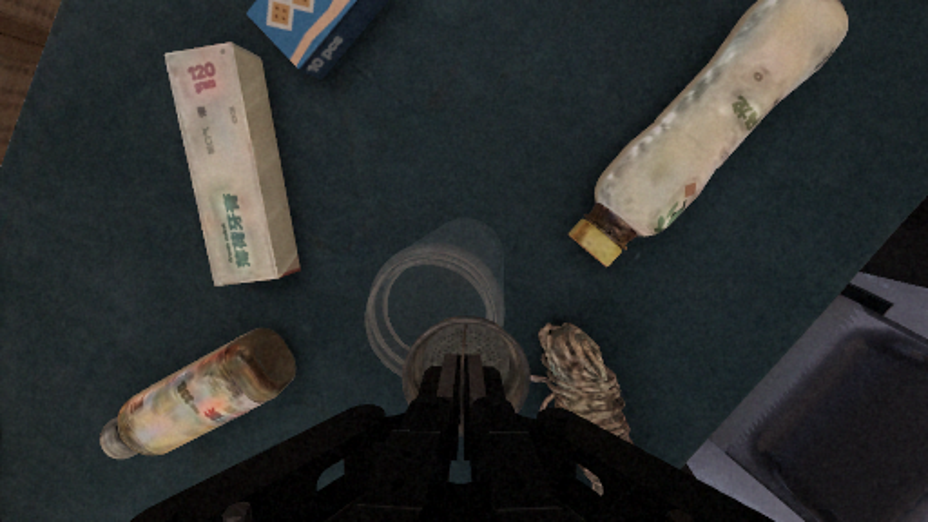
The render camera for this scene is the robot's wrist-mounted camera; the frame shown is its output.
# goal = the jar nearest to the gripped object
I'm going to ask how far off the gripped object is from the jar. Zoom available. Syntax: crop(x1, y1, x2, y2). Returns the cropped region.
crop(340, 222, 640, 522)
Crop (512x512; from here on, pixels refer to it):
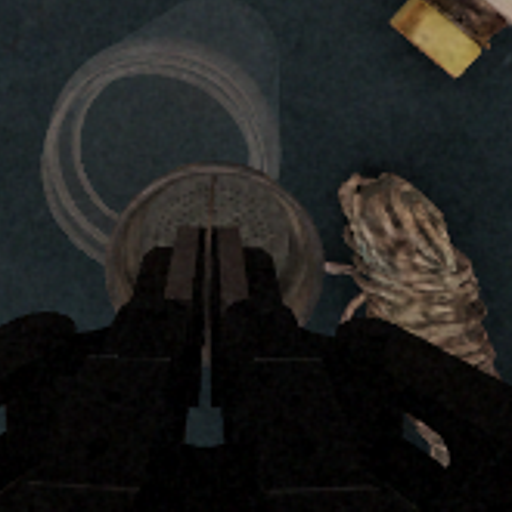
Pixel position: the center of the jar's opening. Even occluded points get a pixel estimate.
(149, 175)
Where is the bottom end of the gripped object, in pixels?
(214, 242)
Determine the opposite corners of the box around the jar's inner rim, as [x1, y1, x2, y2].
[49, 75, 252, 271]
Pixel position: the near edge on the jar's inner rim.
(182, 80)
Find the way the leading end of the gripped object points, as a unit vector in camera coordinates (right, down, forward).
[0.00, -0.20, 0.98]
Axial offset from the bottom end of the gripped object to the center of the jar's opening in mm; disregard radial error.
3.9 mm
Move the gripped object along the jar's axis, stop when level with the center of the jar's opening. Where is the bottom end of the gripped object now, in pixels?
(215, 235)
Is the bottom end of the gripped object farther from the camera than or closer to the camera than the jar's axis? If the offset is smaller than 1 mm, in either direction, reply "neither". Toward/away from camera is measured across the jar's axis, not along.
farther
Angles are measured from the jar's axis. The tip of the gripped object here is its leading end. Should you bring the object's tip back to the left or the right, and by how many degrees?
The right, 5.4°
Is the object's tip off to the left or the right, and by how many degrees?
The left, 5.4°
